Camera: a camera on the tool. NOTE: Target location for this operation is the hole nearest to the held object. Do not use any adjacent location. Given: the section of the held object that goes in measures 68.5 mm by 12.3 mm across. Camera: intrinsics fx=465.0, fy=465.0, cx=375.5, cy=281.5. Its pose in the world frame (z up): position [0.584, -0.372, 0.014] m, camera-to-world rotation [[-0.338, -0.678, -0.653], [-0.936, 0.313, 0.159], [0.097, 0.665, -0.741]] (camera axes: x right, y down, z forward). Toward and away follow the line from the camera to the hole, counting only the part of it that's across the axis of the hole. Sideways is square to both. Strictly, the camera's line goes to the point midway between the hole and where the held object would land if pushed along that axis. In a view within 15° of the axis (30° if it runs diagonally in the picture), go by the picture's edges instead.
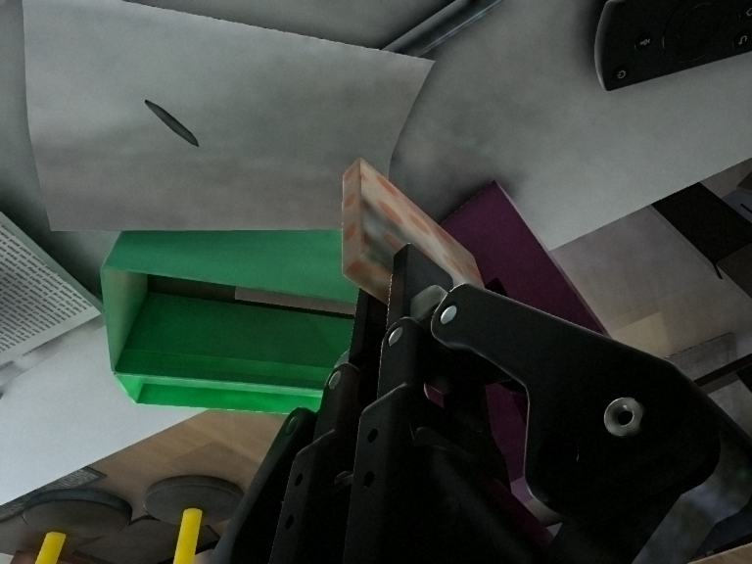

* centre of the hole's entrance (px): (510, 342)
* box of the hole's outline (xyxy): [468, 276, 566, 427]
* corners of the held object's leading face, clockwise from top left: (455, 270), (474, 254), (513, 363), (488, 379)
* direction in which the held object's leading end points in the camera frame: [0.75, 0.49, 0.45]
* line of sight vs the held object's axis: 51 deg
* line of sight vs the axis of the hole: 41 deg
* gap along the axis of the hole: 11.6 mm
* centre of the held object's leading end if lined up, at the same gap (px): (495, 330)
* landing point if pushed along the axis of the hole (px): (495, 322)
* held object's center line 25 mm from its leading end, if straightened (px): (445, 281)
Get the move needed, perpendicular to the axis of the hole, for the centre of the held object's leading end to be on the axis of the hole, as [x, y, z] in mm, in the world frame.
[1.1, -2.6, 13.8]
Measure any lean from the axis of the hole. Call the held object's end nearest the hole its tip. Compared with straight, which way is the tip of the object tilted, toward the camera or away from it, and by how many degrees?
Toward the camera, 5°
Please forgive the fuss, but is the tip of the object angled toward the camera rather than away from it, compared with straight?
Yes
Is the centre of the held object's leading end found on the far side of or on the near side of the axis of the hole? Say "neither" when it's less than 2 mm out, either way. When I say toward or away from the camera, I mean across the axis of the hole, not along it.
far side
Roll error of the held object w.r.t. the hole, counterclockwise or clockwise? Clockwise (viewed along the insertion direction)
clockwise
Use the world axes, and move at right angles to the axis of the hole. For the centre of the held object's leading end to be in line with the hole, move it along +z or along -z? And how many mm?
13.8 mm +z
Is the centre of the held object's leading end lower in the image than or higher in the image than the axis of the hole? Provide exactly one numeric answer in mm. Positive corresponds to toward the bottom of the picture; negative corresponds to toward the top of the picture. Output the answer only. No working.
-2.7
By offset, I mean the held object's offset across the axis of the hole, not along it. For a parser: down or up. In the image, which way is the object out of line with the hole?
up
